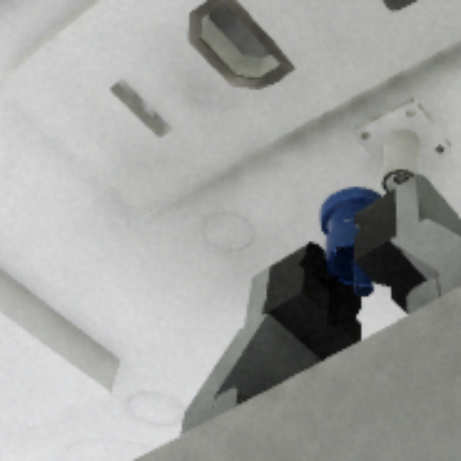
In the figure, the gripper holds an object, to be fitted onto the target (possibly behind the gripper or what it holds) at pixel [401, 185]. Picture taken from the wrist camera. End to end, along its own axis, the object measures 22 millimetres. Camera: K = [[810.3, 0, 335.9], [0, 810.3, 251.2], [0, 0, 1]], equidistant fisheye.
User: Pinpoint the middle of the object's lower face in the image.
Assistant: x=353, y=211
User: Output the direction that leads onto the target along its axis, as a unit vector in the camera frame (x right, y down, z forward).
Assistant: [0.08, -0.72, 0.69]
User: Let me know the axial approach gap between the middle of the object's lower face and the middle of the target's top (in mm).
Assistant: 10.7 mm
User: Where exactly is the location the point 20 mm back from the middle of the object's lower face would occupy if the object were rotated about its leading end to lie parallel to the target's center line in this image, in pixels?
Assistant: x=346, y=283
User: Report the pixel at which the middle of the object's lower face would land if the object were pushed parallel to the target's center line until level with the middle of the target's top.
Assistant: x=357, y=177
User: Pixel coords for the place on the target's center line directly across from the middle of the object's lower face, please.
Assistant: x=399, y=219
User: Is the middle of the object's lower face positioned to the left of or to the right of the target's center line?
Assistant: Left
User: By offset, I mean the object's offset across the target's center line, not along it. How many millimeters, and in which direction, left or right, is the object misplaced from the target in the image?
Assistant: 9.7 mm, left
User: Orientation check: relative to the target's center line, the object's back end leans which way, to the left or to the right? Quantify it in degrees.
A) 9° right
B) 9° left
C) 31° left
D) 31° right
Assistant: A
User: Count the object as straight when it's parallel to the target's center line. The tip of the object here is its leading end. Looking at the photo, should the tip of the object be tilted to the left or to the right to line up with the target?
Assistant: To the right.
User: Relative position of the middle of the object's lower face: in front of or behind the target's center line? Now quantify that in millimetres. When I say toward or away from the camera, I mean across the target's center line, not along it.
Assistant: In front, 1.4 mm
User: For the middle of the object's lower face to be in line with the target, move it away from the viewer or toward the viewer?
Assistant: Away
